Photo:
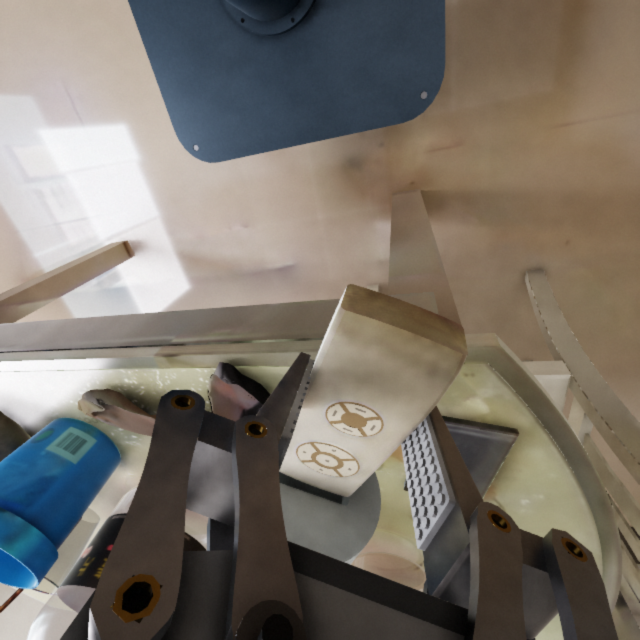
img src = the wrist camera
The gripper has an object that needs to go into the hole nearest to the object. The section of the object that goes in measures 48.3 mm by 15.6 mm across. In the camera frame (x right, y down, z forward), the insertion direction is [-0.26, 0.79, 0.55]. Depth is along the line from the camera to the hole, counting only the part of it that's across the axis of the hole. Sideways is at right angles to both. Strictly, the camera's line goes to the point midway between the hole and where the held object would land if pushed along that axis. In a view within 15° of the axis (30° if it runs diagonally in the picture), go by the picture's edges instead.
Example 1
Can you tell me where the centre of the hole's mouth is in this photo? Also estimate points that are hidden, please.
(311,480)
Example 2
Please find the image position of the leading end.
(313,474)
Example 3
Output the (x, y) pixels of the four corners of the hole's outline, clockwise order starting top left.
(277,455), (351,480), (348,506), (268,479)
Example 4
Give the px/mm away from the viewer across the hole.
1.5
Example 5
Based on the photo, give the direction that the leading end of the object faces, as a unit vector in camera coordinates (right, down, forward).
[-0.26, 0.71, 0.65]
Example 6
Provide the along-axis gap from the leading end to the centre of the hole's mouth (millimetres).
2.9
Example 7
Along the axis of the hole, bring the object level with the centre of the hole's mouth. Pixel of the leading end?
(312,477)
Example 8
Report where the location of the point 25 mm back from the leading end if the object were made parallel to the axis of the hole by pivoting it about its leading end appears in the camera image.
(324,451)
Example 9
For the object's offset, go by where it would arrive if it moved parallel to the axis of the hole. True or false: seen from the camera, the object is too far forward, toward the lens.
False
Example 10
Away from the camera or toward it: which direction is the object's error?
Away from the camera.
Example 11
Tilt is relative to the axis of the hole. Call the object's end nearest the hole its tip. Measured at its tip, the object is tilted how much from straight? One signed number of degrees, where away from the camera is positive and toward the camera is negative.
+6°
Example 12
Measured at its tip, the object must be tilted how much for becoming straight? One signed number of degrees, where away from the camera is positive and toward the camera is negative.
-6°
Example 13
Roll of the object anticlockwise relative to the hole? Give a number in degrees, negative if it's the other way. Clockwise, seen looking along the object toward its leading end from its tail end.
-1
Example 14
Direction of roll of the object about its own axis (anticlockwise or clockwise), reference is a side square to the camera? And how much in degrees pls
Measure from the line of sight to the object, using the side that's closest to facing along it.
16 deg anticlockwise
